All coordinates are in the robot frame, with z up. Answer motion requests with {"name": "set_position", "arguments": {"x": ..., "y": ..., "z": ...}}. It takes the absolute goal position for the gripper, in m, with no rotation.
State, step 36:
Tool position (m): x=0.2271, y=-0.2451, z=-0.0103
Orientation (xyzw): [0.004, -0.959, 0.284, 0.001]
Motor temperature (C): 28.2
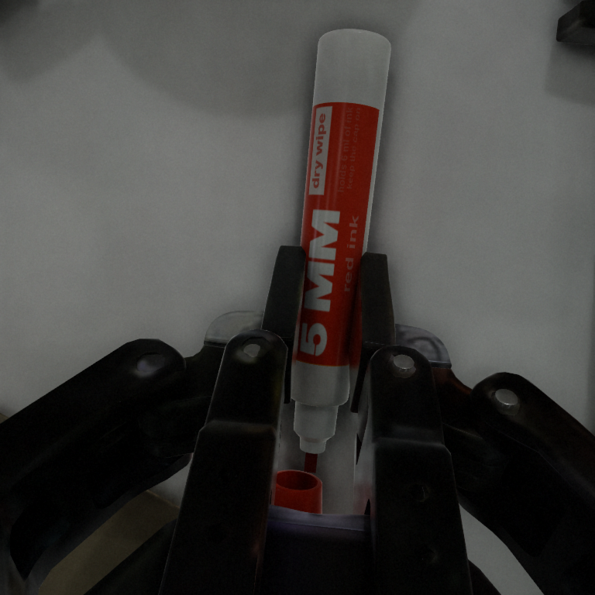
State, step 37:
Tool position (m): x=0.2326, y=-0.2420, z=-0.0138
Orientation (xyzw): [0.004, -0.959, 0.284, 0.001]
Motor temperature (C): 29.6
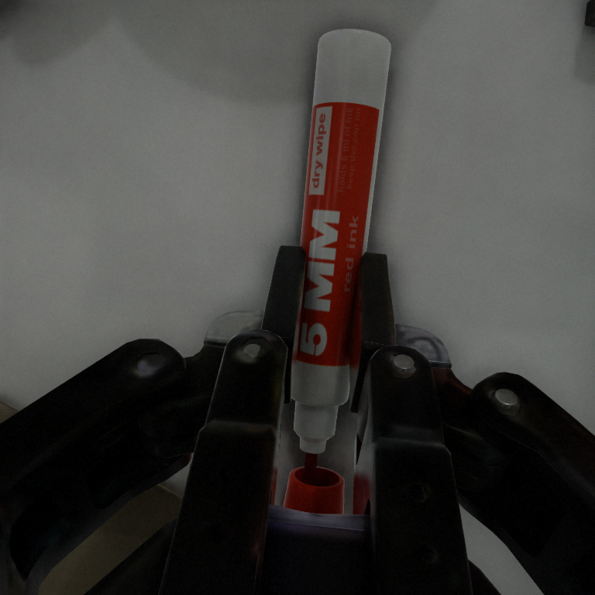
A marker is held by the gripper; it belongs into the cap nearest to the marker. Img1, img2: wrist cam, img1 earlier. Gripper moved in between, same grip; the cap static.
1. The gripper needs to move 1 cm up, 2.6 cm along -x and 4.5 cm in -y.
{"name": "set_position", "arguments": {"x": 0.2066, "y": -0.2870, "z": -0.0038}}
